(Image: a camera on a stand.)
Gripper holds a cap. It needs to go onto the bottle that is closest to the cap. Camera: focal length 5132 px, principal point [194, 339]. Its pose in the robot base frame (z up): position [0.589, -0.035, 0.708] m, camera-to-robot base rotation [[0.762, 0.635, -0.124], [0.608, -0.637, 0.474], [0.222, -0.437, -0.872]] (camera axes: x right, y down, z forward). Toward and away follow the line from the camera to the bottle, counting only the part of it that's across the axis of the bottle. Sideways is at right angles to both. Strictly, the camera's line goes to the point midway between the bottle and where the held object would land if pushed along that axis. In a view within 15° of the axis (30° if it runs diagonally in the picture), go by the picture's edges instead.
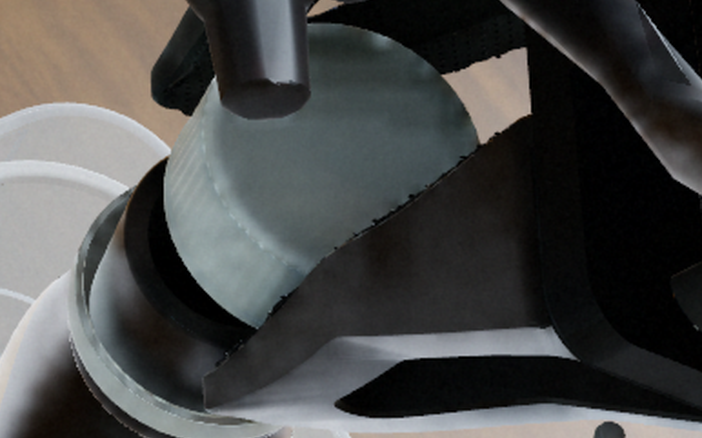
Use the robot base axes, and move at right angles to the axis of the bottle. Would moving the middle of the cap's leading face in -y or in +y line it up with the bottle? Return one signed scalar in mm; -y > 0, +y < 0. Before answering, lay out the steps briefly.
Move right ≈ -4.6 mm, along [0.97, 0.25, 0.00]
Move away from the camera ≈ -2.6 mm, along [-0.25, 0.97, 0.00]
y: -4.6 × 0.25 + -2.6 × 0.97 = -3.7 mm
=> 3.7
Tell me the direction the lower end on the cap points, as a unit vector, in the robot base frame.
[-0.04, -0.03, -1.00]
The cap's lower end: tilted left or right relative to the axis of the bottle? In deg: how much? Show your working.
Lower end at [306, 211]
10 mm back along its center line: [335, 166]
If it were straight, that would be at [330, 166]
The difference has a component of 4.1 px right
At about 9.92 px/mm, that's 4.1 / 9.92 = 0.4 mm
Its top leans asin(0.4 / 10) = 2° that way, so its lower end points left
=> Left, 2 deg
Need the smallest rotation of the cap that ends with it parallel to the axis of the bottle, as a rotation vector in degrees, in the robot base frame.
[2, -2, 0]
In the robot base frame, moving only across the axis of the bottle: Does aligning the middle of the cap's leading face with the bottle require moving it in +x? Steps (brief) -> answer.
Move right ≈ -4.6 mm, along [0.97, 0.25, 0.00]
Move away from the camera ≈ -2.6 mm, along [-0.25, 0.97, 0.00]
x: -4.6 × 0.97 + -2.6 × -0.25 = -3.8 mm
=> No
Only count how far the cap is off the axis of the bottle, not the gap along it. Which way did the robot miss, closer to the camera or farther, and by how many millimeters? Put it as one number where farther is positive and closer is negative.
+2.6 mm
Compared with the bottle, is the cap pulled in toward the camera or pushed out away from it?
Pushed out
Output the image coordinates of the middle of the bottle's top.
[241, 242]
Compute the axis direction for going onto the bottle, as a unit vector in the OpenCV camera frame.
[-0.22, 0.44, 0.87]
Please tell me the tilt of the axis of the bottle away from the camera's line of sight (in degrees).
31 deg
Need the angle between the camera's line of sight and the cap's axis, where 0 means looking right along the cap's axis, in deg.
32 deg
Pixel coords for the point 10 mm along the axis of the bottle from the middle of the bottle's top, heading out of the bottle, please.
[263, 197]
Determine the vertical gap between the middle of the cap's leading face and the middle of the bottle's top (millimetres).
7.2 mm
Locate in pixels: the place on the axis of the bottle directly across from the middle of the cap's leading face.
[257, 210]
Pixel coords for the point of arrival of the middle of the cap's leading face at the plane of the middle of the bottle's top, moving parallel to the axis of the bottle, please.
[290, 243]
